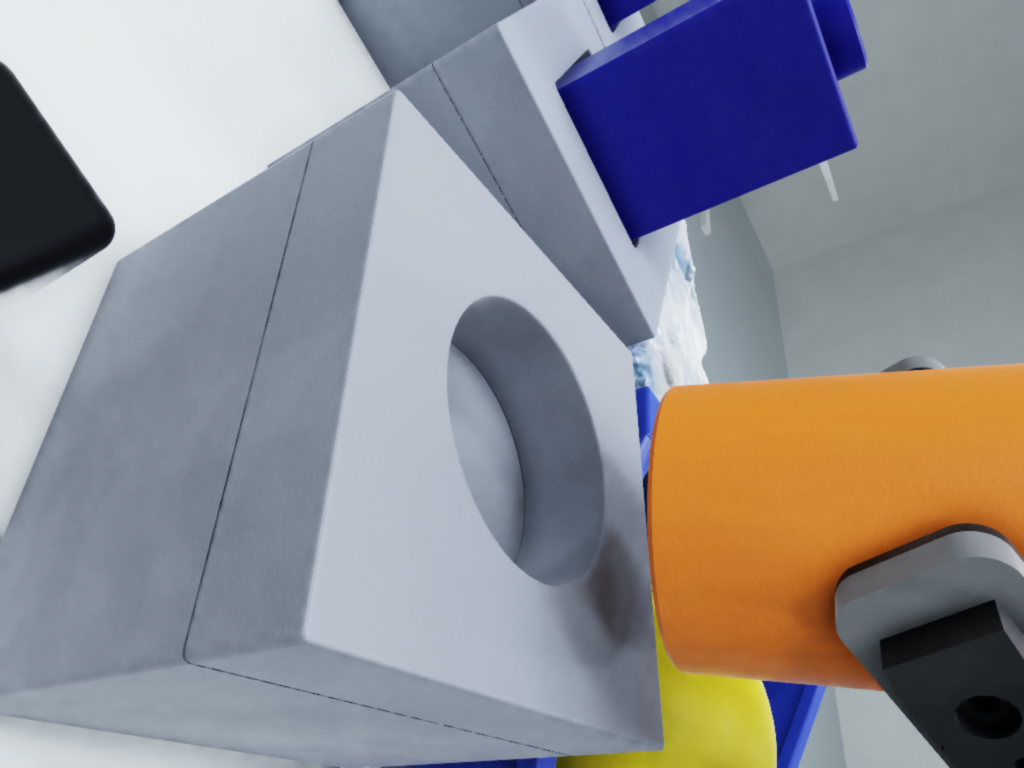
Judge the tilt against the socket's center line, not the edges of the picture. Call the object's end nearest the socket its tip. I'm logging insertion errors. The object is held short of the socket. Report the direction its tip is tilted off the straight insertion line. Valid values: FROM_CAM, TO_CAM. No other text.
TO_CAM
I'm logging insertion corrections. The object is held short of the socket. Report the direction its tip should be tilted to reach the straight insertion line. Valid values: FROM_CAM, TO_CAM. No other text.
FROM_CAM
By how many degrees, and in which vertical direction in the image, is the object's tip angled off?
13° up
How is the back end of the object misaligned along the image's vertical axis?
Tilted down
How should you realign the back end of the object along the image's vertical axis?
Tilt it up
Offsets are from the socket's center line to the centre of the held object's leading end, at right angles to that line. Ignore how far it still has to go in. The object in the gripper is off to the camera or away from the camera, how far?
Away from the camera, 9.9 mm.
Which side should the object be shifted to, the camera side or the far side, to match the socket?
The camera side, 9.9 mm.
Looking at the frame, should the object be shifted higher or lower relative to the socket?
Higher
